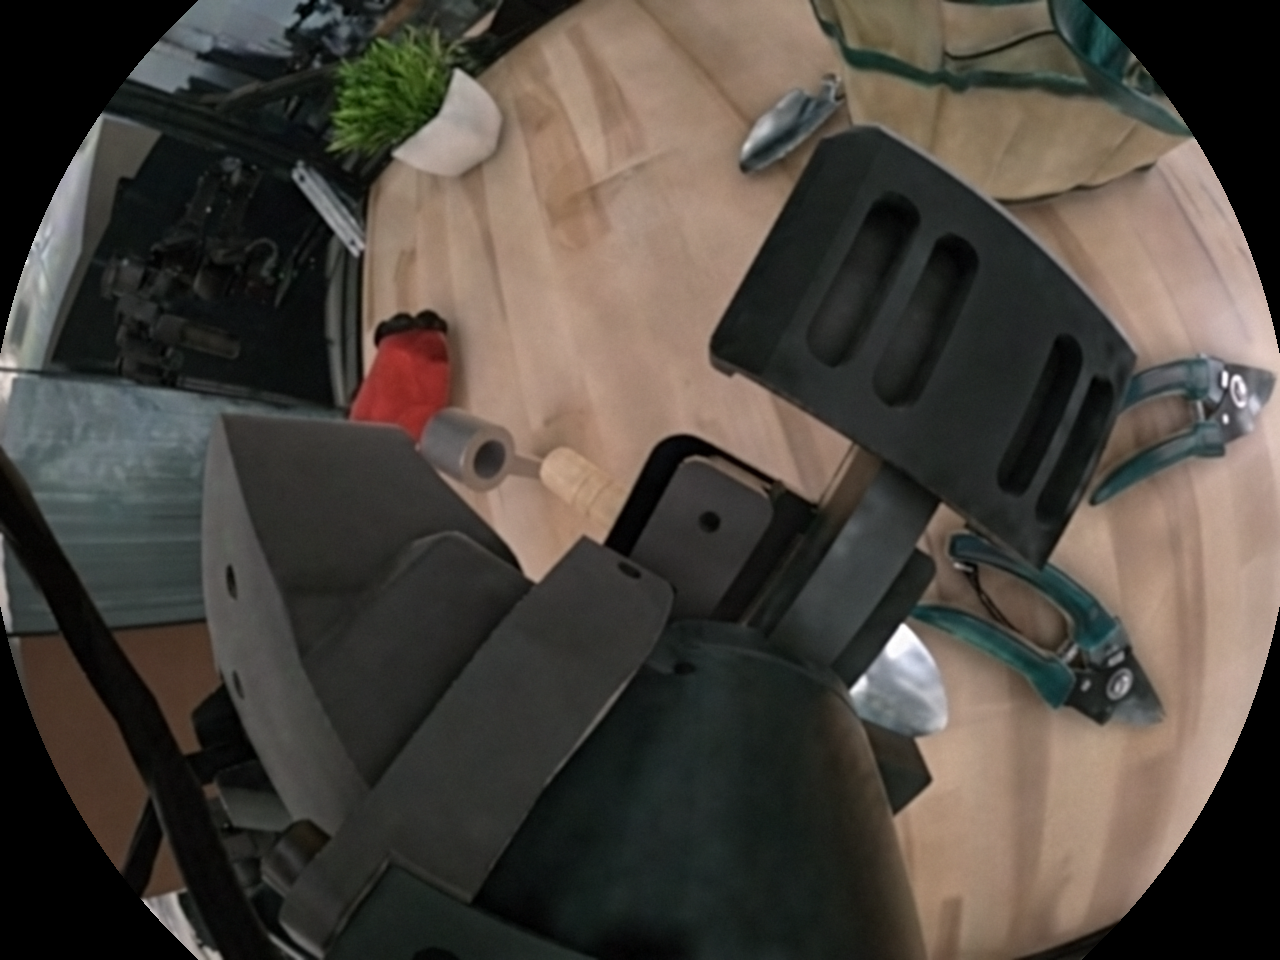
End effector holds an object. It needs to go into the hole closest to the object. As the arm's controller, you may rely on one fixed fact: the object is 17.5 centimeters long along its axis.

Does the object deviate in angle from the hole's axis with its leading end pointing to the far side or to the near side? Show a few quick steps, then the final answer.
If it were straight, the object would be seen about 52° from end-on
It's seen about 59° from end-on
Its tail end leans 59 - 52 = 7° to the far side, so its leading end points to the near side
So: Near side
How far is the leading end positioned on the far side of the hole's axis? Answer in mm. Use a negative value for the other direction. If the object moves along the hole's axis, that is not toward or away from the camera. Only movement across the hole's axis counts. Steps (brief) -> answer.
Leading end at (551, 462), hole at (489, 459)
Gap along the axis ≈ 30.4 mm
Pushed straight in, it lands at (500, 440)
Its miss has a component of 1.6 px to the far side
Scale that way ≈ 1.66 px/mm
Offset = 1.6 / 1.66 = 1.0 mm
So: 1.0
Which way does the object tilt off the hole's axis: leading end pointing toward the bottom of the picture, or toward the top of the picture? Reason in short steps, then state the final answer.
Leading end at (551, 462)
50 mm back along its center line: (655, 537)
If it were straight, that would be at (663, 510)
The difference has a component of 28.4 px toward the bottom of the picture
At about 2.99 px/mm, that's 28.4 / 2.99 = 9.5 mm
Its tail end leans asin(9.5 / 50) = 11° that way, so its leading end points toward the top of the picture
So: Up
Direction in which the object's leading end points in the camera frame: [-0.78, -0.52, 0.35]
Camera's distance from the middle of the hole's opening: 19.3 cm
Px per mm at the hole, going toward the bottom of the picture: 2.4
